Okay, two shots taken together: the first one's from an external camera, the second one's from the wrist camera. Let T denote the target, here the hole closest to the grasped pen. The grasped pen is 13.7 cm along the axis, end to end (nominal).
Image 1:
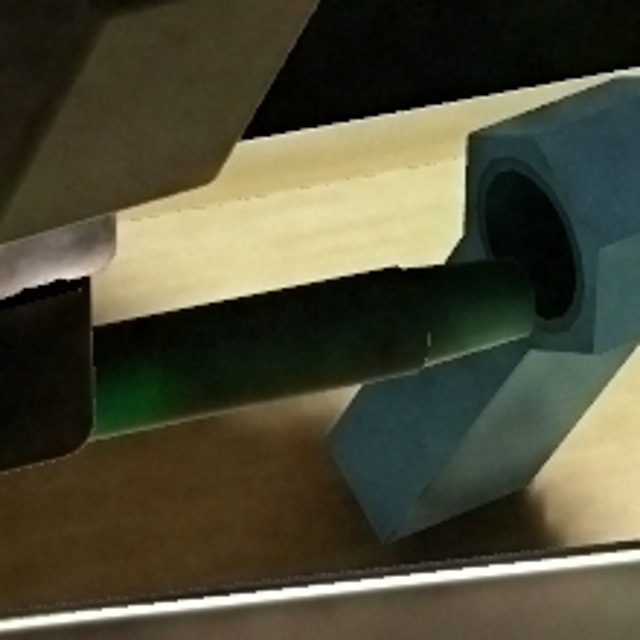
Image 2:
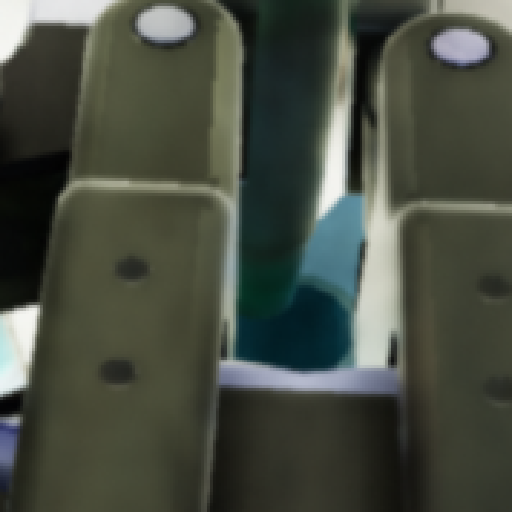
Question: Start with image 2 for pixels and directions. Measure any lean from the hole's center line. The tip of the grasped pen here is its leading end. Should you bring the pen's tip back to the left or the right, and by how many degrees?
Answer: The right, 8°
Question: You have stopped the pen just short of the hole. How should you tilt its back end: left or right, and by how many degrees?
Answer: Left, 8°
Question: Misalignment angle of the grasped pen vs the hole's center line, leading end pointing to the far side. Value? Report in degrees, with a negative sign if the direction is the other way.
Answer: 6
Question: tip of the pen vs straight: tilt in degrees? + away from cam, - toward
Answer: +6°
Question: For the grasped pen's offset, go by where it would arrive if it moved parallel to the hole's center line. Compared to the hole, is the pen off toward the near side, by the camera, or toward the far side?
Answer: Toward the far side, 4 mm.
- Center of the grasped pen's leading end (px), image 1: [518, 296]
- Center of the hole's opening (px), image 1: [529, 244]
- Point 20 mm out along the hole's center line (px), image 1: [377, 304]
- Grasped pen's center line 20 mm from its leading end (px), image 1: [351, 330]
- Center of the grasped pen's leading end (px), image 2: [257, 291]
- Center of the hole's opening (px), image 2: [282, 334]
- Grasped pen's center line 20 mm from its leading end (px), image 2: [271, 178]
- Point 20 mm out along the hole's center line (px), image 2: [270, 212]
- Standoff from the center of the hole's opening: 4 mm
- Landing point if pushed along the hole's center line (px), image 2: [259, 311]
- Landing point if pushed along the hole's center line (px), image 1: [544, 285]
